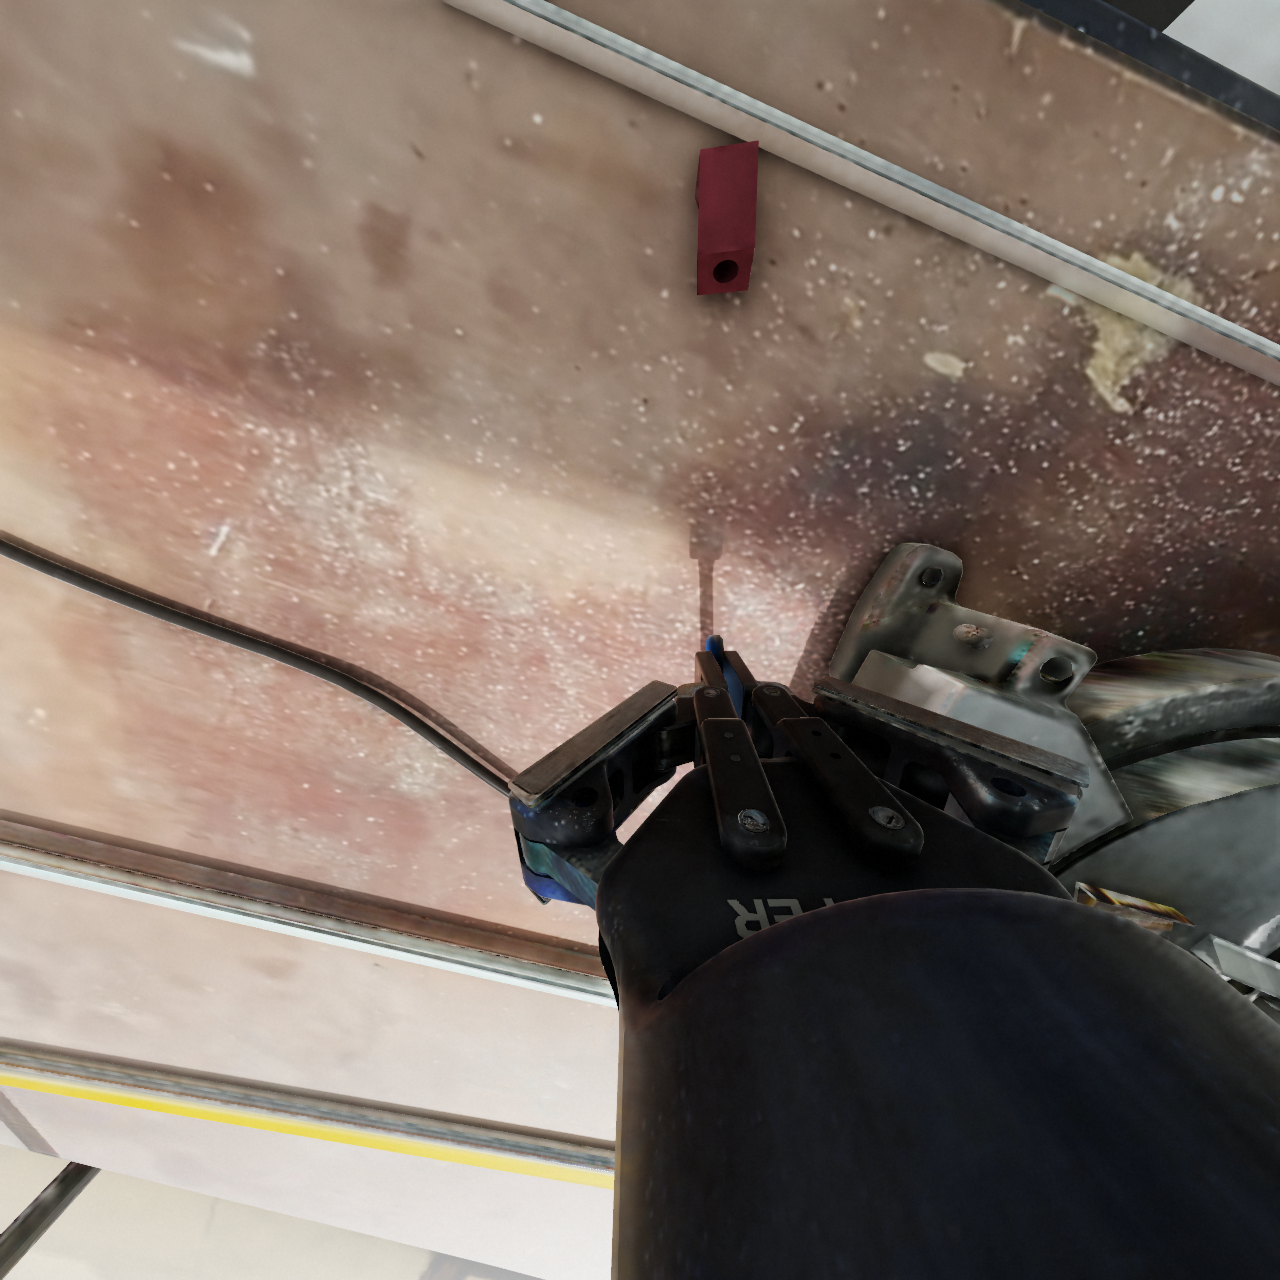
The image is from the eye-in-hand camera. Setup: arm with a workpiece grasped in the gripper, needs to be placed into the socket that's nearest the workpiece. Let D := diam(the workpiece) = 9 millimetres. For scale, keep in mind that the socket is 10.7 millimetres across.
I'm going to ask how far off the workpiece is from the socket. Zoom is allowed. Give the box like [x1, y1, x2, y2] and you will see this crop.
[550, 190, 1090, 730]
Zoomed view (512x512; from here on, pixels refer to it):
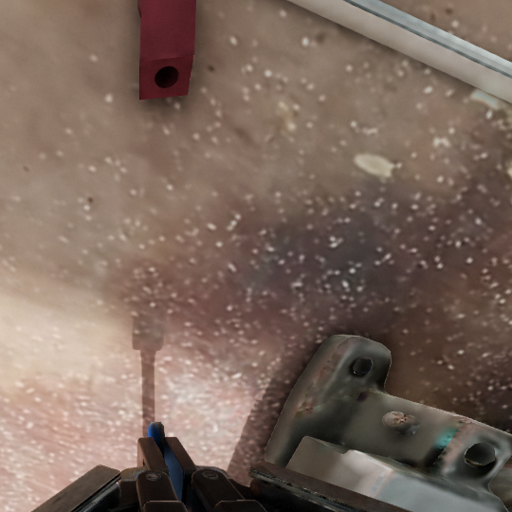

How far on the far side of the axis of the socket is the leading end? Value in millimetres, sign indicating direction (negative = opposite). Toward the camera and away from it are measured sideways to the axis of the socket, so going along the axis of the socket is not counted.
-0.1

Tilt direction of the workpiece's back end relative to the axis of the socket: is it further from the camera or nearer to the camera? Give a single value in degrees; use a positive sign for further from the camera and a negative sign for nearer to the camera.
-6

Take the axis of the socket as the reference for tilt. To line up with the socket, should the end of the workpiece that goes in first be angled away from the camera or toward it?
toward
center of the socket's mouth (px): [166, 77]
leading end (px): [155, 421]
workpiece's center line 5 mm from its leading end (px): [156, 432]
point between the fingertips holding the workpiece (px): [155, 455]
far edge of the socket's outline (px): [166, 88]
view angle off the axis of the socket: 49 deg
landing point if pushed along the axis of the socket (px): [166, 77]
